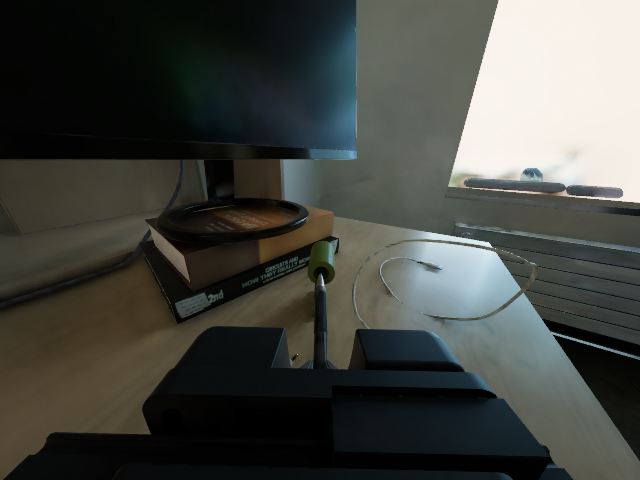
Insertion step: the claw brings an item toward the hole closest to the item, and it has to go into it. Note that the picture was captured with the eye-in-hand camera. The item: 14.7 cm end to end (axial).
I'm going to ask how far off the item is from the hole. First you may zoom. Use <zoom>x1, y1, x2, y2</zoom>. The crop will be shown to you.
<zoom>270, 230, 370, 330</zoom>
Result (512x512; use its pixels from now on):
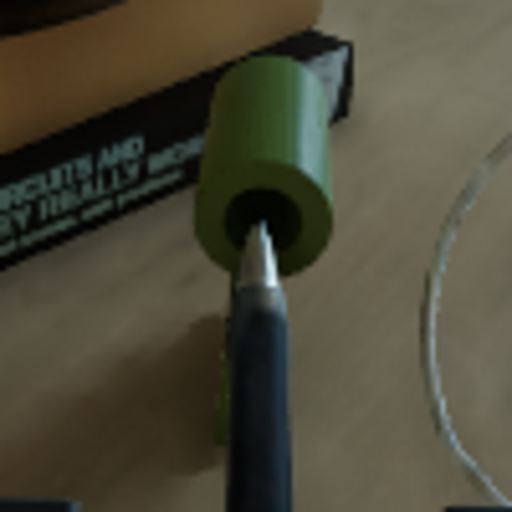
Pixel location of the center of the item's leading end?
[258, 227]
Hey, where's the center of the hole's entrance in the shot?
[262, 222]
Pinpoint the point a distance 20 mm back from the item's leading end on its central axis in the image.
[257, 317]
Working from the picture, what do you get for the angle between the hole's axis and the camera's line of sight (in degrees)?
32.0 degrees
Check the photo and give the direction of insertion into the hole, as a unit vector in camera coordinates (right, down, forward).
[0.04, -0.38, 0.92]
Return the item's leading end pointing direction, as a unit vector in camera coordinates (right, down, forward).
[0.02, -0.68, 0.73]
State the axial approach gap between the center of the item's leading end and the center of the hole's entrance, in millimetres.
1.7 mm
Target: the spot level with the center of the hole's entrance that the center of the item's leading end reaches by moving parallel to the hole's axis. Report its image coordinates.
[259, 222]
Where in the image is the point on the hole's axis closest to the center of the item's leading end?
[262, 227]
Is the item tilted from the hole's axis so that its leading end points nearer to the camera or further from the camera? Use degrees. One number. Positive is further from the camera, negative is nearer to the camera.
-20.2
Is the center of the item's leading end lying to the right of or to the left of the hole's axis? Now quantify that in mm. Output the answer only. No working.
Left, 0.7 mm
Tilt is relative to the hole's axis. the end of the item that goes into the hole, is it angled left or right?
left
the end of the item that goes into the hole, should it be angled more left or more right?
right
